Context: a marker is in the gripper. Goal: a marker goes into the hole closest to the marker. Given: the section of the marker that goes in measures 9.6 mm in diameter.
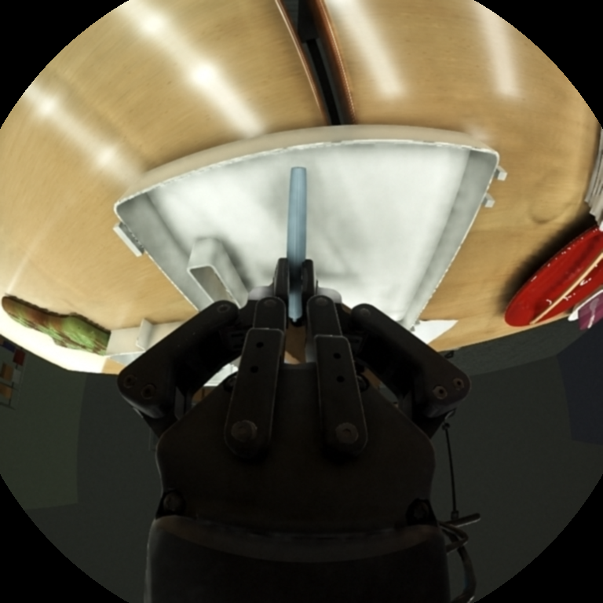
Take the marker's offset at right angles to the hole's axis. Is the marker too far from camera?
No
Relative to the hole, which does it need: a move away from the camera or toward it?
away
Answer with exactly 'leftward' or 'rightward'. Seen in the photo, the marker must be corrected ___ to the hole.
rightward
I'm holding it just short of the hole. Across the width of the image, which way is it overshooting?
To the left.
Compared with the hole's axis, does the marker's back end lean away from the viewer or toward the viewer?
Away
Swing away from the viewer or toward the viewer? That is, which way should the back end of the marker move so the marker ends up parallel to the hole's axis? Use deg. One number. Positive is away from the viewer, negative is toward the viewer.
-22
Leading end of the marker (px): (294, 321)
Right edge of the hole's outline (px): (305, 319)
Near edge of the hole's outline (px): (298, 327)
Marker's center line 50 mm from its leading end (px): (296, 255)
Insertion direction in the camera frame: [-0.01, 0.51, 0.86]
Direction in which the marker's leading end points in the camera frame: [-0.04, 0.80, 0.60]
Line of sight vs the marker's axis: 48°
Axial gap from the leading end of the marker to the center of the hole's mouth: 1.1 mm
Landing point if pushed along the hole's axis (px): (294, 322)
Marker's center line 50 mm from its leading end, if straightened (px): (293, 277)
